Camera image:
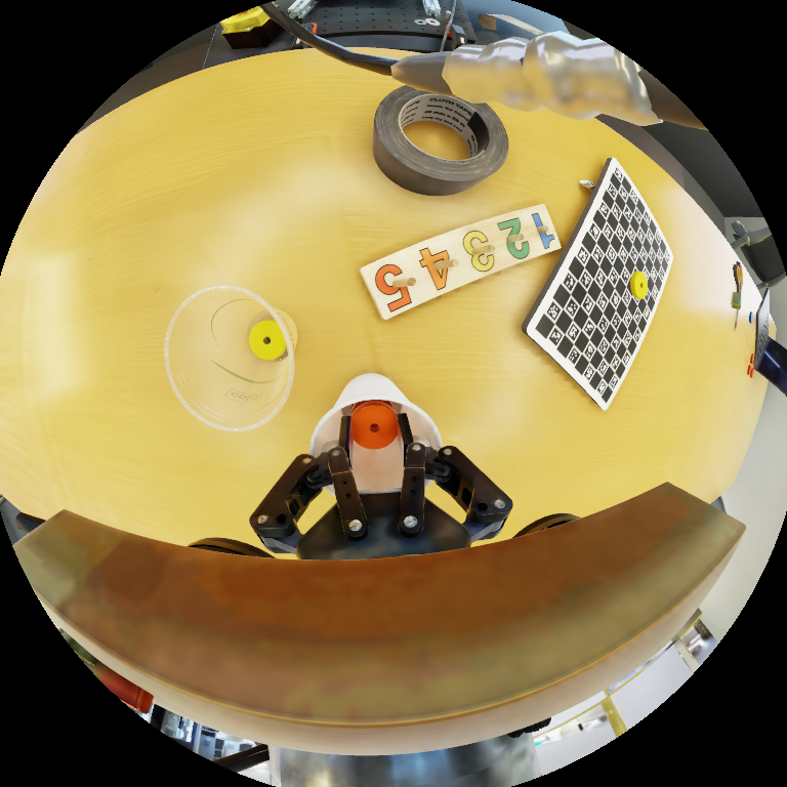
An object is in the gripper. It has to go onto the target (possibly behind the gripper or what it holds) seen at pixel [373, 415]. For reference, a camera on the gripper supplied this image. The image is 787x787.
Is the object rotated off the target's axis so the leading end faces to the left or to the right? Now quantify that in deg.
1° left

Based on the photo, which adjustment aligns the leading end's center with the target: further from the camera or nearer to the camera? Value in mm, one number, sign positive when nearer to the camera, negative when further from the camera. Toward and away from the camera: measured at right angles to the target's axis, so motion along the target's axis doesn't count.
-6.9

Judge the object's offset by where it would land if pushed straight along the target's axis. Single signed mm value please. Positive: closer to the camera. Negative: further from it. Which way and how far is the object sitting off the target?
6.9

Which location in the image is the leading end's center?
[373, 423]

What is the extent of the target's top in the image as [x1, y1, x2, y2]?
[352, 395, 394, 434]

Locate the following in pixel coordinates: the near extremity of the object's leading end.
[371, 400]

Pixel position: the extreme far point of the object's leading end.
[376, 444]

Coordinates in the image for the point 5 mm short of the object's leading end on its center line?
[374, 425]

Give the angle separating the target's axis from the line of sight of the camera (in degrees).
23

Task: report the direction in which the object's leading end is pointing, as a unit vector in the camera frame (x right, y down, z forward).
[-0.13, -0.31, 0.94]

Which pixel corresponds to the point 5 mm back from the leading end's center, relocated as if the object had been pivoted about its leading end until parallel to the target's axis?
[374, 425]

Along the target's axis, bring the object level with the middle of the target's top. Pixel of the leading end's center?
[372, 408]
